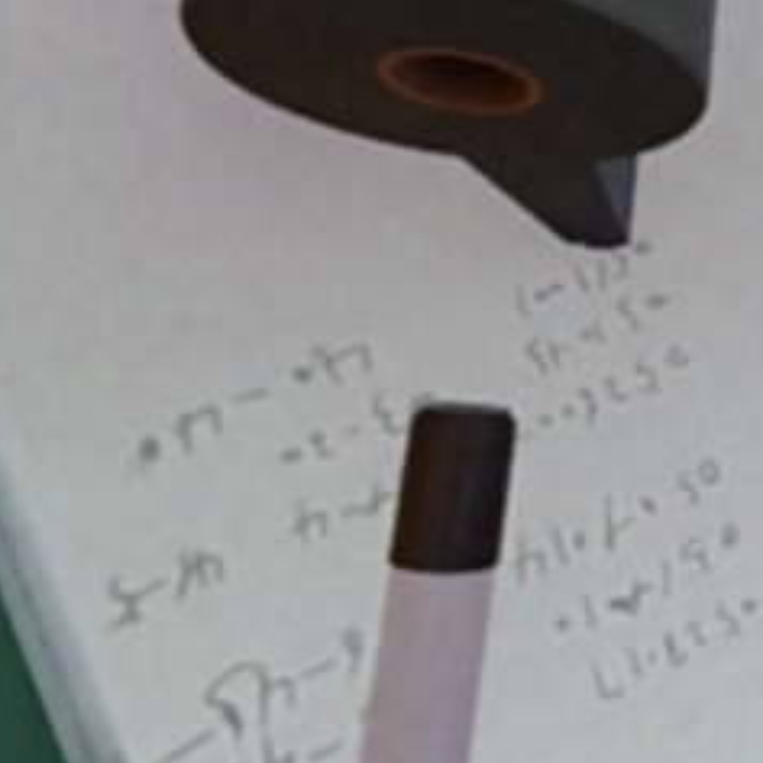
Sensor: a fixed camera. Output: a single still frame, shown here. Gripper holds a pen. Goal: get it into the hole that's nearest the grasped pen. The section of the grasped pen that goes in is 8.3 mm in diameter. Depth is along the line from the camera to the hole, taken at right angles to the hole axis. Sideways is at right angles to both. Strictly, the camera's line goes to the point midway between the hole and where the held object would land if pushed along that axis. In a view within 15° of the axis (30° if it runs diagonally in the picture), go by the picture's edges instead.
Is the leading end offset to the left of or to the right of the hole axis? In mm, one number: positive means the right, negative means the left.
4.3

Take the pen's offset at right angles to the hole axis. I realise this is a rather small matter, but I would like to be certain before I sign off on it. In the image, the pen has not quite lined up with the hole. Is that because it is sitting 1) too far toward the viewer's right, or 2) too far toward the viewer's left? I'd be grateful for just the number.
1

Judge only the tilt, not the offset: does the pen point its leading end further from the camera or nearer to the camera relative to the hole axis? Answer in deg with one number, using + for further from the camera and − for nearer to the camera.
-13

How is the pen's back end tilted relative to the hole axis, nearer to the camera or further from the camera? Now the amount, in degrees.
13 degrees further

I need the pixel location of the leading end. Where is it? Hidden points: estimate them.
(466, 407)

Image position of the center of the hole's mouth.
(461, 82)

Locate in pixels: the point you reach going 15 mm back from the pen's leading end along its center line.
(438, 599)

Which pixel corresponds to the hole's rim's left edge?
(389, 70)

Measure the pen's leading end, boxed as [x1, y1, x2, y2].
[412, 400, 519, 414]

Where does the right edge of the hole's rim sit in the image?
(530, 94)

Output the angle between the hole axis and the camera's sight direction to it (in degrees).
68

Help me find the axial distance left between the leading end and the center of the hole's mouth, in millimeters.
27.9

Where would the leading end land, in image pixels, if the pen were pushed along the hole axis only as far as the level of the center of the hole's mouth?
(513, 88)
